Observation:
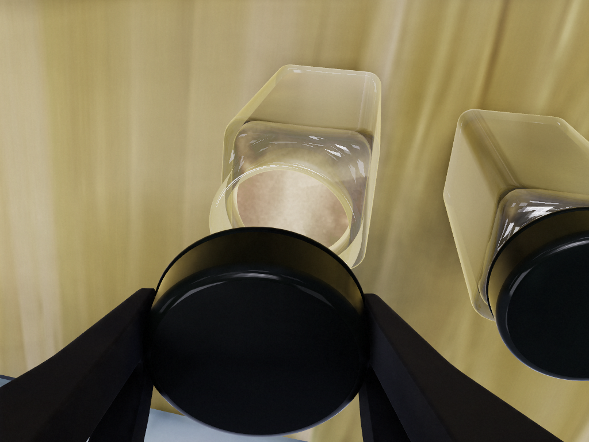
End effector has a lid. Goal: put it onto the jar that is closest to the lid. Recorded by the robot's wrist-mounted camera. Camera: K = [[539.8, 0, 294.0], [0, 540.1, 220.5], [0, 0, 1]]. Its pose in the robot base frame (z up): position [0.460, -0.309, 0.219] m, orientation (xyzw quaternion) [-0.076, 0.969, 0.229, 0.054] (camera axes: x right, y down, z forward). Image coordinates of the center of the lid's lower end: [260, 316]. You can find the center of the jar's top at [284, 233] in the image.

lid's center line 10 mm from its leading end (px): [256, 351]
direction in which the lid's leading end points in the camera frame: [0.02, -0.49, 0.87]
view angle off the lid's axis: 40 degrees
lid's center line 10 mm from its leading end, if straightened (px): [250, 348]
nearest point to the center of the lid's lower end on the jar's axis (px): [264, 289]
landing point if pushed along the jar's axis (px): [280, 257]
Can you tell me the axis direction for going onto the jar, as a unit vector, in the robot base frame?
[0.00, 0.00, -1.00]
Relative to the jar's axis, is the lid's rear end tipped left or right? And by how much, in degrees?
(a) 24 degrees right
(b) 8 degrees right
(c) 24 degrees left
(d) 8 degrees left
b
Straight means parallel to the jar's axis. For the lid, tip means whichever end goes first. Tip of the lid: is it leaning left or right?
Left.
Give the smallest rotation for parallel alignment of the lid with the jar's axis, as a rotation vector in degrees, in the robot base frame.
[3, 7, 0]
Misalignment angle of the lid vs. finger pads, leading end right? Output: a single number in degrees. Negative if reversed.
+3
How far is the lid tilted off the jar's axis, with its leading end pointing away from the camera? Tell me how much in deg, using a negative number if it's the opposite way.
-1
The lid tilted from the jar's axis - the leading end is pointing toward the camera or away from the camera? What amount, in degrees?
toward, 1 degree
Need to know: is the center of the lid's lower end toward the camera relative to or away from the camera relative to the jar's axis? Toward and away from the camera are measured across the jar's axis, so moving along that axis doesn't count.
away
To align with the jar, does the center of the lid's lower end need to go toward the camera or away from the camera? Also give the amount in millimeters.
toward, 6.7 mm
